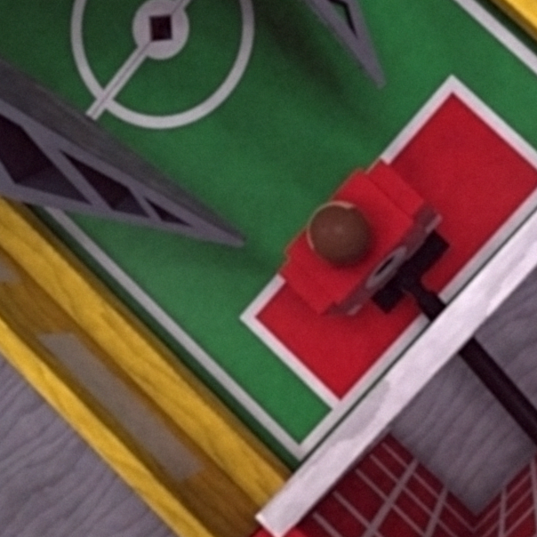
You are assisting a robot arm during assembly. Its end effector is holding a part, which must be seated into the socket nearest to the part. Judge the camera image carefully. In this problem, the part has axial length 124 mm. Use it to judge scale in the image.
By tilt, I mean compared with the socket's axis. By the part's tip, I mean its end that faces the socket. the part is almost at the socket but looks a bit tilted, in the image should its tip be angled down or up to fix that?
its tip should be angled down.
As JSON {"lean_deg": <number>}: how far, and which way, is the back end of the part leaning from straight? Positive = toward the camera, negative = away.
{"lean_deg": 5}
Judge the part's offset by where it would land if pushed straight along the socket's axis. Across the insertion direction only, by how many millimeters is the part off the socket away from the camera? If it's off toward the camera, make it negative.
+2.3 mm
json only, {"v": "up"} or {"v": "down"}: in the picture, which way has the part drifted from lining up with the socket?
{"v": "up"}
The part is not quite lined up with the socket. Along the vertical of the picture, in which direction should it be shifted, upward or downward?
Downward
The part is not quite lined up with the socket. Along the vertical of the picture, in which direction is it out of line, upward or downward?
Upward
